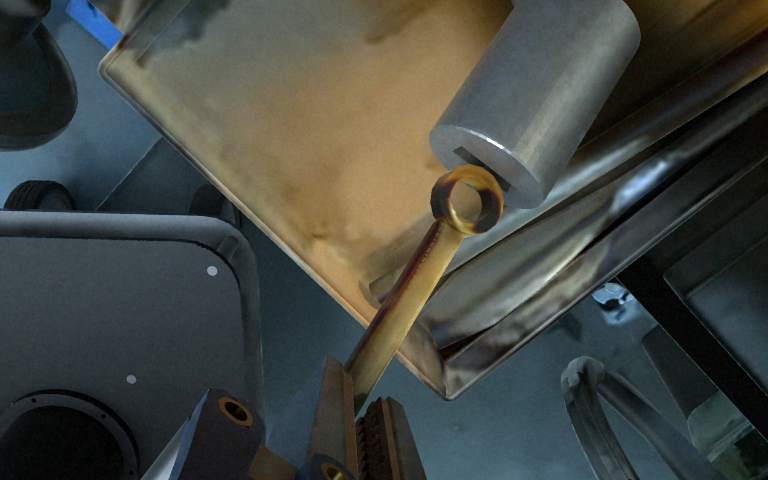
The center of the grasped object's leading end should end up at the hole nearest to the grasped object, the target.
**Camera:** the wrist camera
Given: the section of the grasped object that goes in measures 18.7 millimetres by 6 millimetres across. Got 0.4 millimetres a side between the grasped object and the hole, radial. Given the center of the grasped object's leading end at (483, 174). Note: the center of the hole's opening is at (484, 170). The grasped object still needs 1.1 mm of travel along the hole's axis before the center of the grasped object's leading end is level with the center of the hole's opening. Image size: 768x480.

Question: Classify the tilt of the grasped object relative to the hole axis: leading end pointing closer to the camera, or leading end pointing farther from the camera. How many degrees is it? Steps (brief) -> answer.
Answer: If it were straight, the grasped object would be seen about 68° from end-on
It's seen about 63° from end-on
Its back end leans 68 - 63 = 5° closer to the camera, so its leading end points farther from the camera
Answer: Farther, 5°

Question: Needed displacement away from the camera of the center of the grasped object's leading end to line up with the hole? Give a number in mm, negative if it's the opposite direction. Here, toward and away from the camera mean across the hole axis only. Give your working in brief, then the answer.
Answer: Leading end at (483, 174), hole at (484, 170)
Gap along the axis ≈ 1.1 mm
Pushed straight in, it lands at (485, 171)
Its miss has a component of 0.4 px farther from the camera
Scale that way ≈ 1.39 px/mm
Offset = 0.4 / 1.39 = 0.3 mm
Answer: -0.3

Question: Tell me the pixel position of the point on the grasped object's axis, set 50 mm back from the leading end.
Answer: (389, 328)

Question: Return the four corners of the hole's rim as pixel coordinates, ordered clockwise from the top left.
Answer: (452, 150), (461, 145), (517, 189), (506, 193)

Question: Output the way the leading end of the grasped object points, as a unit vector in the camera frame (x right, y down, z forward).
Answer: [0.51, -0.80, 0.31]
